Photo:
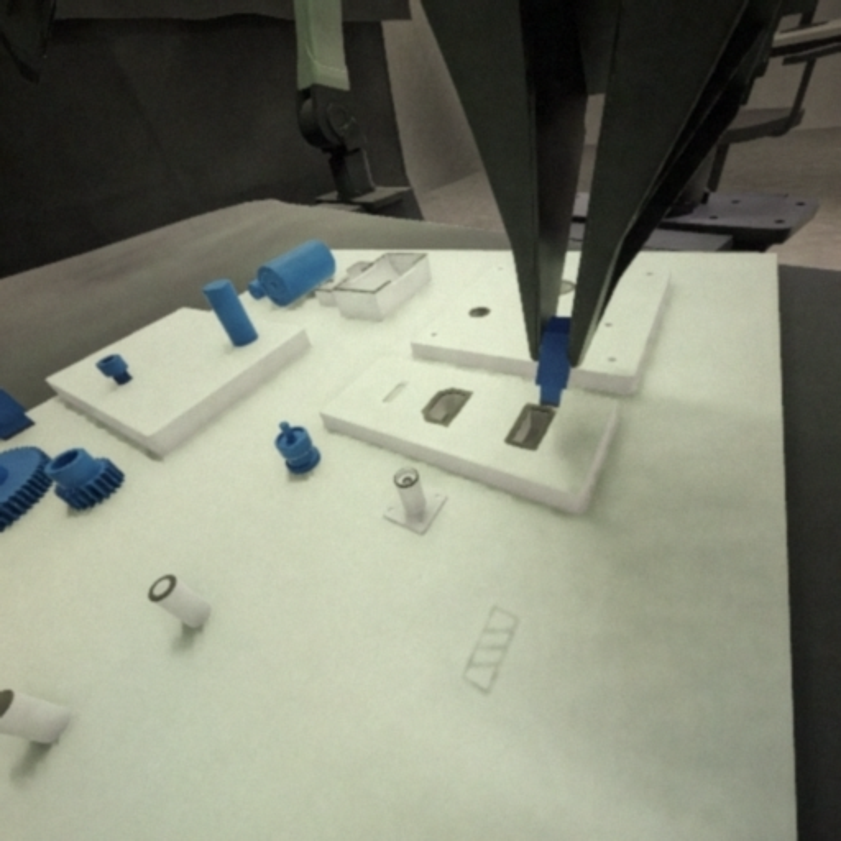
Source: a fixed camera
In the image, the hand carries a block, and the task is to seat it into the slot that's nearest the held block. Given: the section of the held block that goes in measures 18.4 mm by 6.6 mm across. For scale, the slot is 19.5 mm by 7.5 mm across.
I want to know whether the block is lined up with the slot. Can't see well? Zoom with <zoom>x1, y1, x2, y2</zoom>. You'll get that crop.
<zoom>470, 260, 680, 470</zoom>
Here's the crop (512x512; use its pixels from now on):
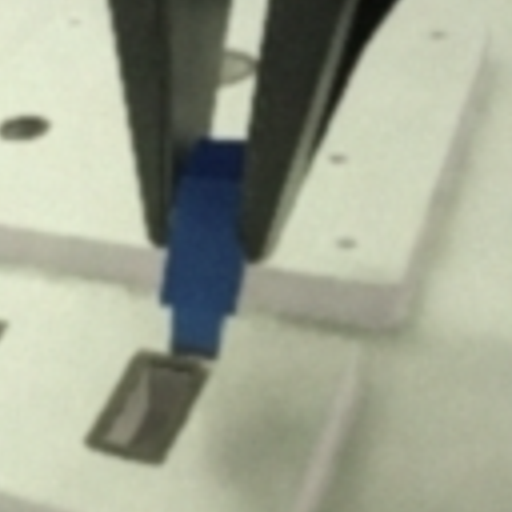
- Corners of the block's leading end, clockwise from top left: (192, 274), (237, 280), (217, 361), (168, 354)
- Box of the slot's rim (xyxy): [101, 360, 194, 452]
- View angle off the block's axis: 50 deg
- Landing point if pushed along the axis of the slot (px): (200, 387)
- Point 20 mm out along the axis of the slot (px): (150, 299)
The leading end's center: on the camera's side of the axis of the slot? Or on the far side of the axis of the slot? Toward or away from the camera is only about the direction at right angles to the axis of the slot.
Far side
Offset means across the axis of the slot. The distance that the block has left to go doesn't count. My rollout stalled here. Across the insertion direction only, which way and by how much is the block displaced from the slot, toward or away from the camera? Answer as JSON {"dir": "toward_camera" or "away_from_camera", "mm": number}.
{"dir": "away_from_camera", "mm": 4.0}
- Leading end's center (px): (204, 316)
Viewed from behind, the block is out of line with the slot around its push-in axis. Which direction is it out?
Counterclockwise
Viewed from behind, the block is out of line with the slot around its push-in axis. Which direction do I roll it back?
Clockwise
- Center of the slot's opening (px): (149, 404)
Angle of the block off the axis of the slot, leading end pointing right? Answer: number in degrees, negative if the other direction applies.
-3
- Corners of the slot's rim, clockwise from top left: (148, 360), (194, 370), (150, 452), (101, 439)
